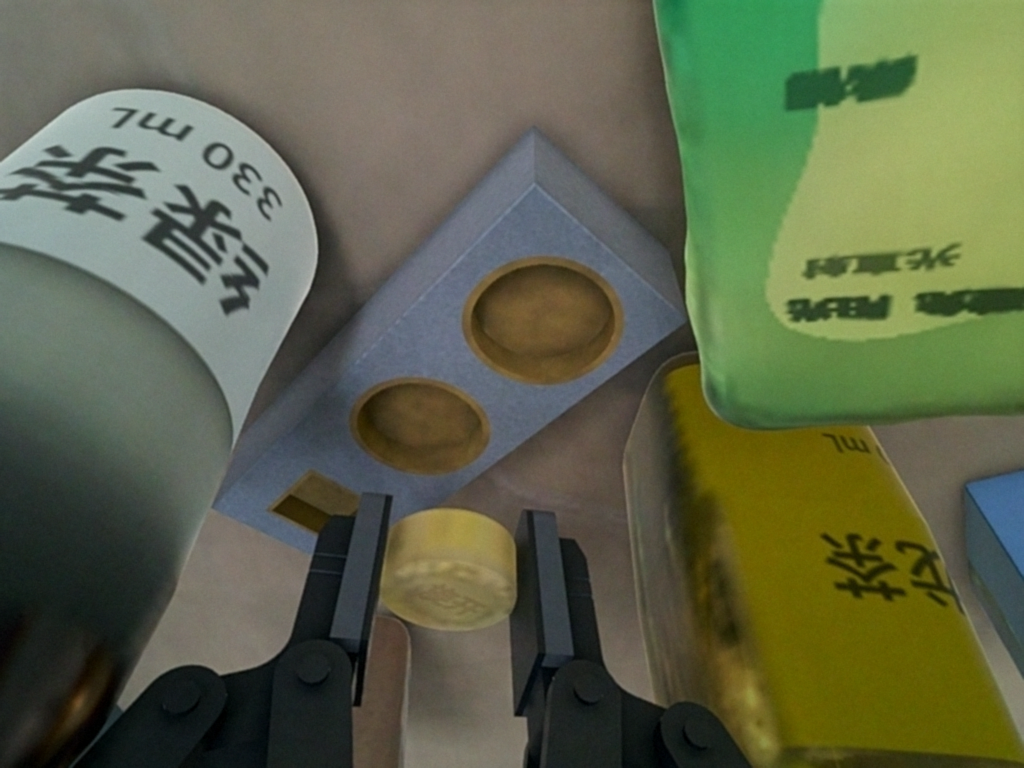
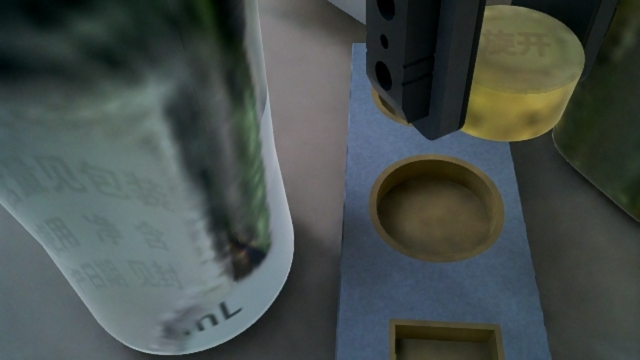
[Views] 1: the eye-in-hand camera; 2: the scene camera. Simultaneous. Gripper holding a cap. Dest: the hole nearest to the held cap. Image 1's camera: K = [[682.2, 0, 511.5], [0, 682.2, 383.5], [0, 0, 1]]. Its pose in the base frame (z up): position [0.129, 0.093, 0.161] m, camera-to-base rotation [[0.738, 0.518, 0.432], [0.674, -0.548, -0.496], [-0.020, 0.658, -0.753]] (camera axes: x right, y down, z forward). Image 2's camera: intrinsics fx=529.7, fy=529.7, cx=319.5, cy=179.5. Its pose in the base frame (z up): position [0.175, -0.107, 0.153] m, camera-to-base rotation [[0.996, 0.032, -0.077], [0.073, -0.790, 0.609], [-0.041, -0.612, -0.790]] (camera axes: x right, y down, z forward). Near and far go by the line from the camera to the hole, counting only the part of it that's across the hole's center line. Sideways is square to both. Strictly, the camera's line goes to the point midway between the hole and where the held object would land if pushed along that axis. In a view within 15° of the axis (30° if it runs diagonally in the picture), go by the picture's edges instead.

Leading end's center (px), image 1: (450, 544)
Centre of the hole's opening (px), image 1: (420, 429)
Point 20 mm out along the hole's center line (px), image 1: (410, 487)
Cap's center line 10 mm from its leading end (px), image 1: (446, 583)
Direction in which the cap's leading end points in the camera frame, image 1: [0.02, -0.69, 0.72]
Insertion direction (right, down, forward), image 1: [0.02, -0.66, 0.75]
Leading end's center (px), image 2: (494, 95)
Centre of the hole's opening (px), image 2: (435, 204)
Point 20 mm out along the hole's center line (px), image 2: (446, 158)
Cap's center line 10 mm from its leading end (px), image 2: (506, 62)
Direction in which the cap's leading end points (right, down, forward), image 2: [0.01, 0.59, 0.81]
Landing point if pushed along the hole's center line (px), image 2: (467, 187)
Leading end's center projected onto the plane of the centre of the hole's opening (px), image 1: (462, 434)
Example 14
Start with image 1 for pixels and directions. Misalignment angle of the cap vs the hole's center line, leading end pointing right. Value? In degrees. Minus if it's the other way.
-0.5
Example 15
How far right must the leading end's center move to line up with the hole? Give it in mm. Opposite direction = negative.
-11
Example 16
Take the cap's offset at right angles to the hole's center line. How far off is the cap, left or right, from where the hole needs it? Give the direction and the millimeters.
11 mm right
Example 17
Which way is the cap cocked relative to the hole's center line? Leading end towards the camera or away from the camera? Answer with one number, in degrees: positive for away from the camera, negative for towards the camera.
-2.5
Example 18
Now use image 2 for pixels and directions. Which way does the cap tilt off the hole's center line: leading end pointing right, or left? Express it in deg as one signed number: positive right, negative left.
-2.2
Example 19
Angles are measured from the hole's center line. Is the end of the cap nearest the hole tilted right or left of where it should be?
left
